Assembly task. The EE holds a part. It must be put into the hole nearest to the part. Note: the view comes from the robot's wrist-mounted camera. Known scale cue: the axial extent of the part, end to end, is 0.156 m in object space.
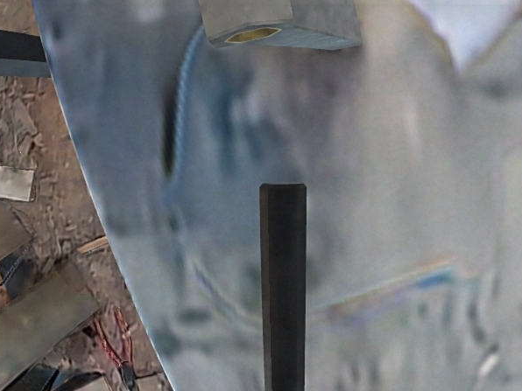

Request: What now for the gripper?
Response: Tilt the part's rear end 11.3° right and 5.3° away from the camera, pivoting on its leading end. Move the part 5.0 mm away from the camera. Then guide it straight in.
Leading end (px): [283, 182]
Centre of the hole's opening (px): [252, 35]
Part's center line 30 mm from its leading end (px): [284, 355]
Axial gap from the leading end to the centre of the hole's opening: 25.1 mm
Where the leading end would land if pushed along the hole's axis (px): [250, 29]
